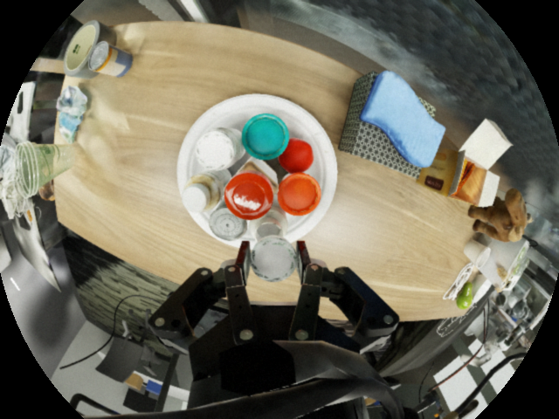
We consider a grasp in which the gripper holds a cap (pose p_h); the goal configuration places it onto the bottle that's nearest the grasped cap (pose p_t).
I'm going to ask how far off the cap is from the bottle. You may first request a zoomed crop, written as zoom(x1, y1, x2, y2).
zoom(210, 190, 310, 290)
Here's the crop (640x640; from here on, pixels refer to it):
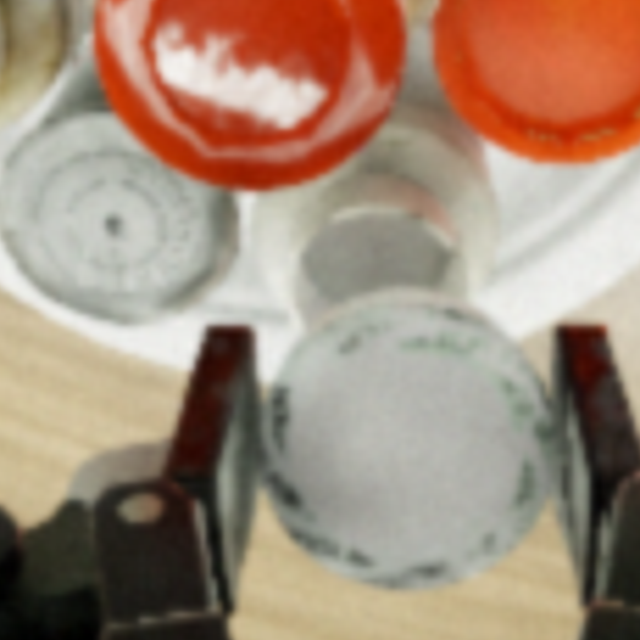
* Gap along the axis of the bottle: 38 mm
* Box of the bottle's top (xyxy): [282, 204, 467, 369]
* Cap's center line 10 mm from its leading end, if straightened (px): [406, 460]
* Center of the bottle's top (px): [375, 290]
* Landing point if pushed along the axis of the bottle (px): [400, 288]
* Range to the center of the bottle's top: 21.2 cm
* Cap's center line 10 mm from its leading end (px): [405, 437]
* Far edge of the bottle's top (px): [377, 370]
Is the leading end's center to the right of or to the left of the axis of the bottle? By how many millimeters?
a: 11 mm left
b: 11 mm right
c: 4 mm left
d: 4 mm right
d
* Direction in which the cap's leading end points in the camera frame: [-0.04, -0.02, 1.00]
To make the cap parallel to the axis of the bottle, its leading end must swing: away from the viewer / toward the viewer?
Toward
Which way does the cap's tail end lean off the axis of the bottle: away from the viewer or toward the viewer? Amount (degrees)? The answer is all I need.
20° toward
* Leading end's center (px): [404, 418]
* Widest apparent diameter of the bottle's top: 186 px
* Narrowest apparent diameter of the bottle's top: 164 px
